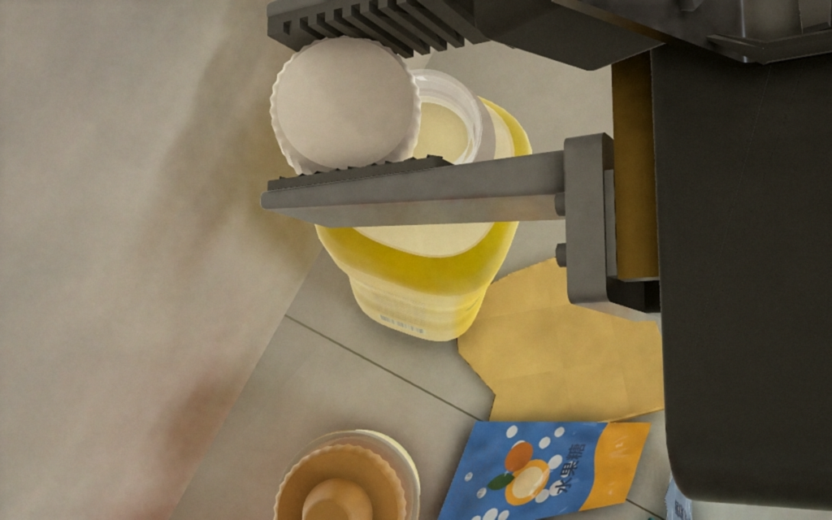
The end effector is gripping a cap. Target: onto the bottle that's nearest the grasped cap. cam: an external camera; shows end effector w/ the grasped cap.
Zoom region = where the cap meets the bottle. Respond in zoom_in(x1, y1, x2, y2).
zoom_in(150, 0, 550, 400)
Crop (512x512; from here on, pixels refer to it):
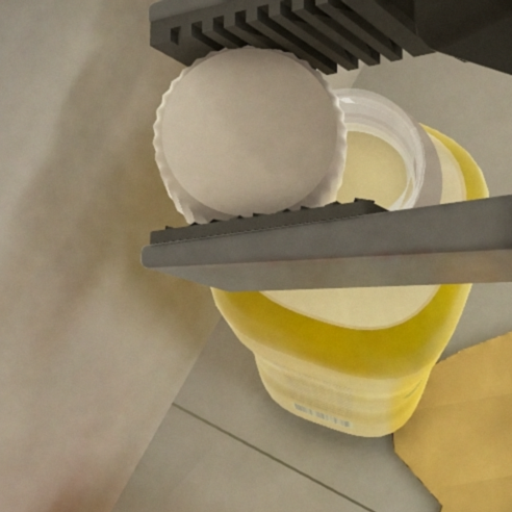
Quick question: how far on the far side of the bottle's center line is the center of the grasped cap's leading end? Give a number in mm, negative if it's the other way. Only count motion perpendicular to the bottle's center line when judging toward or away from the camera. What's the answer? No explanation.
0.0
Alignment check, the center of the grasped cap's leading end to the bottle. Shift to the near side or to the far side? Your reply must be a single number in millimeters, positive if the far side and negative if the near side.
0.0
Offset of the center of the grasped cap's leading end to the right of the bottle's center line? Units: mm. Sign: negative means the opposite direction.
-16.0
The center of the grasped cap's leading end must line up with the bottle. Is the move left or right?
right
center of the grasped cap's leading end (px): (253, 162)
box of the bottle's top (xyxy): [275, 88, 422, 229]
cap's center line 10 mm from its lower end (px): (251, 142)
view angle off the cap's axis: 18°
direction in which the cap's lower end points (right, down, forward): [-0.03, 0.16, 0.99]
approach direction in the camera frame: [0.01, 0.18, 0.98]
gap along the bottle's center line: 4.4 mm
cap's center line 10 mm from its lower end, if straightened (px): (248, 142)
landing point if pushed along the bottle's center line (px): (256, 170)
